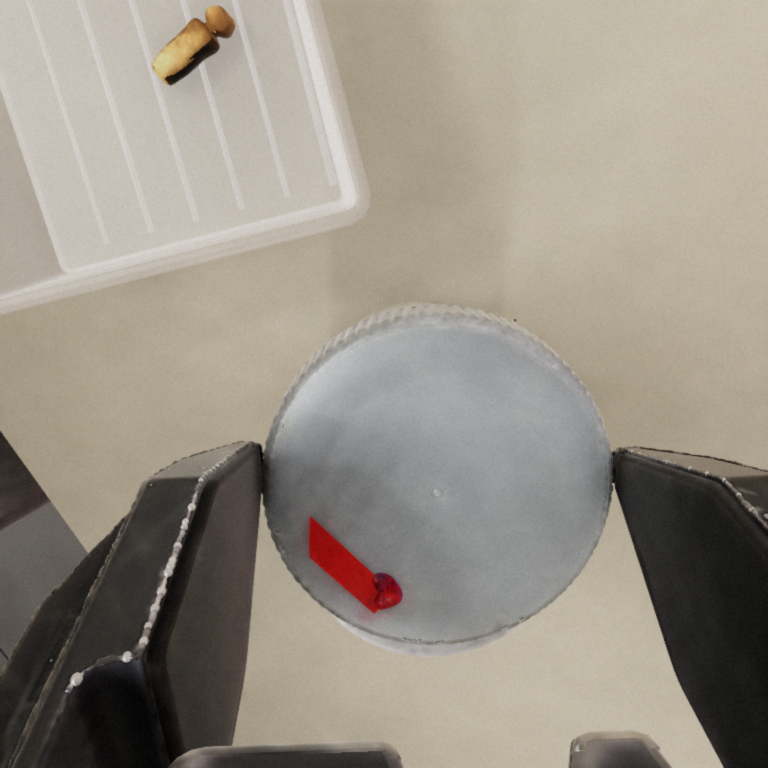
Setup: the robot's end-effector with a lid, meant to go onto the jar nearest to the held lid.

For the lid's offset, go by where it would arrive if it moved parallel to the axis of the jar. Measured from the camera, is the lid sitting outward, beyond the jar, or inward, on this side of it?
Inward
